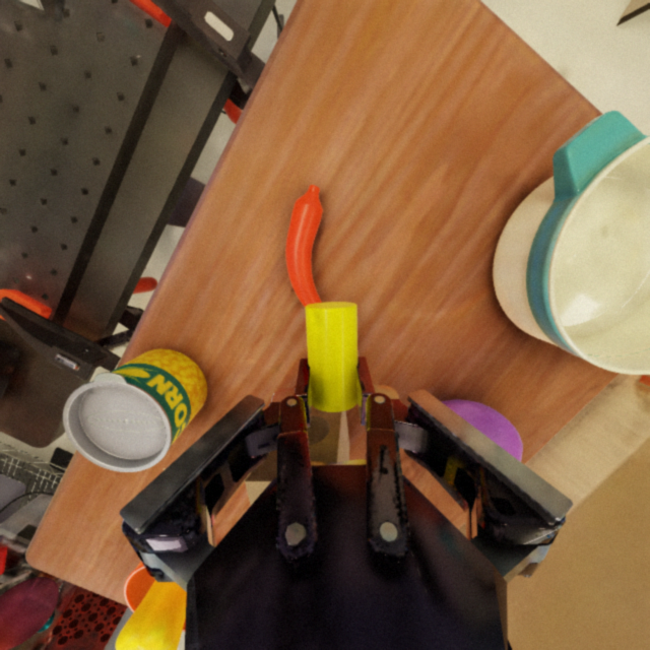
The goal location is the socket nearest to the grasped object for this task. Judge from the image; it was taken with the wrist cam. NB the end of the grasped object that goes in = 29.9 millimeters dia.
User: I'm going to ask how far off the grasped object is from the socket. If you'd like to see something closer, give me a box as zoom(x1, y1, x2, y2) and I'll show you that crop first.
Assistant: zoom(210, 300, 460, 550)
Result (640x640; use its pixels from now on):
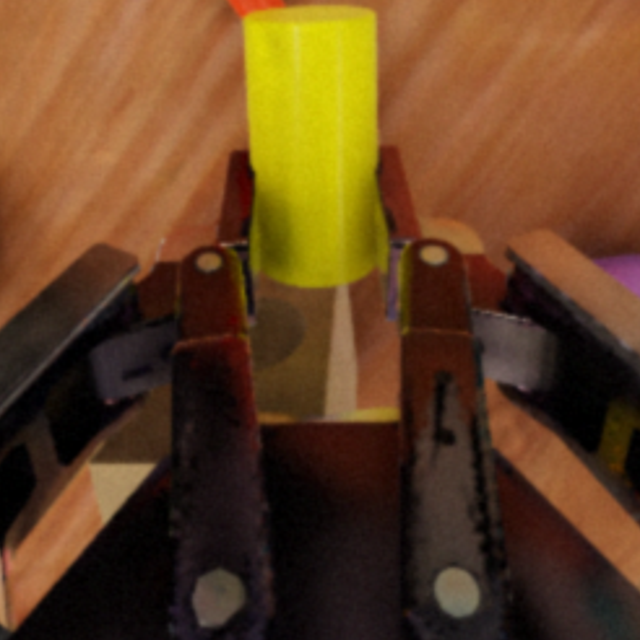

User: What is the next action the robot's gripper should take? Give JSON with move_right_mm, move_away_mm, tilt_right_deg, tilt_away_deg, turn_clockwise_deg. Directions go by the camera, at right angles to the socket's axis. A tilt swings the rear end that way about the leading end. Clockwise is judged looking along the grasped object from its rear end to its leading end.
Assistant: {"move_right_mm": -20.2, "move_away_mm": 6.1, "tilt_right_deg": -5, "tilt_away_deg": -3, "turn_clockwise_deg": 0}
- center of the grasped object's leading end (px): (317, 256)
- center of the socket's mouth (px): (246, 332)
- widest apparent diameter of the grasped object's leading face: 123 px
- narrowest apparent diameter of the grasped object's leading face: 59 px
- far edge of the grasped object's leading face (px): (310, 230)
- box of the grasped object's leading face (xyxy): [256, 229, 379, 288]
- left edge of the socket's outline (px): (186, 342)
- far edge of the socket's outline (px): (244, 297)
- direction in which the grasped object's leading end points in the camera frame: [0.04, 0.98, 0.20]
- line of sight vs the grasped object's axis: 63°
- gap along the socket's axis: 21.9 mm
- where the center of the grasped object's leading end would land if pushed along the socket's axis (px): (327, 333)
